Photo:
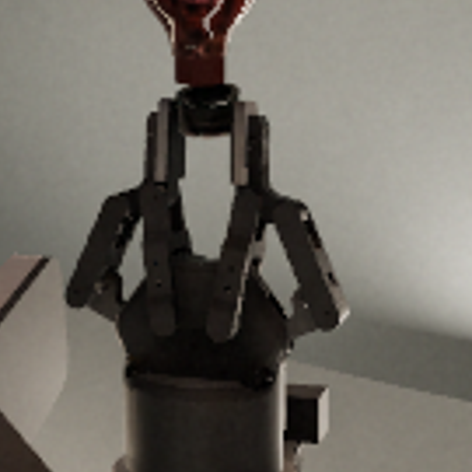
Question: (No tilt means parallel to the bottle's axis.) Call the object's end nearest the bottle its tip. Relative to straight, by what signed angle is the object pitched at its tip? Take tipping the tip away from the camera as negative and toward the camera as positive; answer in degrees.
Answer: +7°
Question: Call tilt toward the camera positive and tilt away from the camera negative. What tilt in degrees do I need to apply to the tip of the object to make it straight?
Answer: -7°
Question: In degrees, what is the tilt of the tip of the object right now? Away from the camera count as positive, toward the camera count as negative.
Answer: -7°
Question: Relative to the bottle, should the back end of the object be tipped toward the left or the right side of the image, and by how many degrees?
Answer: Toward the left side, 5 degrees
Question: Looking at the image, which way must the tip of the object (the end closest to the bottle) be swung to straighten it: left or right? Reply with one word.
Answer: right
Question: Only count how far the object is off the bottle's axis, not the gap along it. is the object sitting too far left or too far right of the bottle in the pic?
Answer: too far right
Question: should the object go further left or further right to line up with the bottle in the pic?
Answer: further left
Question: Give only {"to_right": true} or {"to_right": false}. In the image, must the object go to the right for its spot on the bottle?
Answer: {"to_right": false}
